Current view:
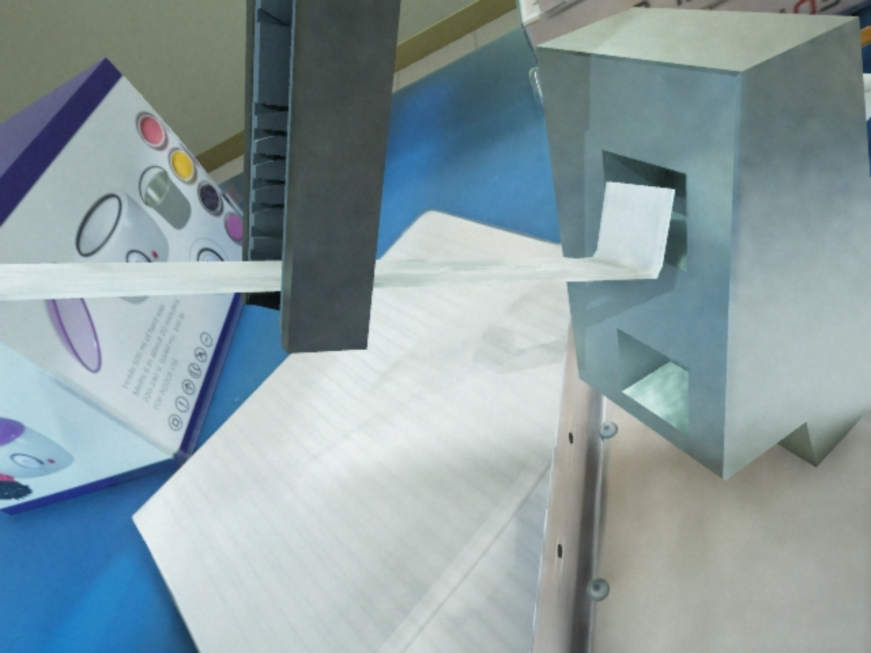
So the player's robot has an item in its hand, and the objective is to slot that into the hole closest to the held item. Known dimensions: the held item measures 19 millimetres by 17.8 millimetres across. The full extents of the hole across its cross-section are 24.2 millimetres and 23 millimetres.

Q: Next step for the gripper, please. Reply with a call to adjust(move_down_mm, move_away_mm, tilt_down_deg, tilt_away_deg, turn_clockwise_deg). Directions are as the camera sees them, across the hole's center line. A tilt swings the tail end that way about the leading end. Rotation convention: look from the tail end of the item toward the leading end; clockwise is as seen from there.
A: adjust(-2.5, 4.1, 21, 12, 9)
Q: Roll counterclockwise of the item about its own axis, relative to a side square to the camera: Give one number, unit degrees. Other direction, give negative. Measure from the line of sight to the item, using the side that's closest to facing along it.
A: -7
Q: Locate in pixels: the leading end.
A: (633, 228)
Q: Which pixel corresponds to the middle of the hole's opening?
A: (643, 209)
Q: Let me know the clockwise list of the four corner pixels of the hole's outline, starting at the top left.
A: (601, 149), (686, 173), (687, 272), (609, 238)
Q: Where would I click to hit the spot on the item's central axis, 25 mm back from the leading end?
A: (537, 226)
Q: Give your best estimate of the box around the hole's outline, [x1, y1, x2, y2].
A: [601, 149, 687, 272]
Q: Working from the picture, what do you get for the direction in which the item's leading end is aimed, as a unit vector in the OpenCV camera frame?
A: [0.89, -0.06, 0.46]
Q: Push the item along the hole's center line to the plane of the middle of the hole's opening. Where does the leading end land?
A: (659, 214)
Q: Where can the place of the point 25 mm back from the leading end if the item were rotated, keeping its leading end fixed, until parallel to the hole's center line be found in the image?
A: (539, 278)
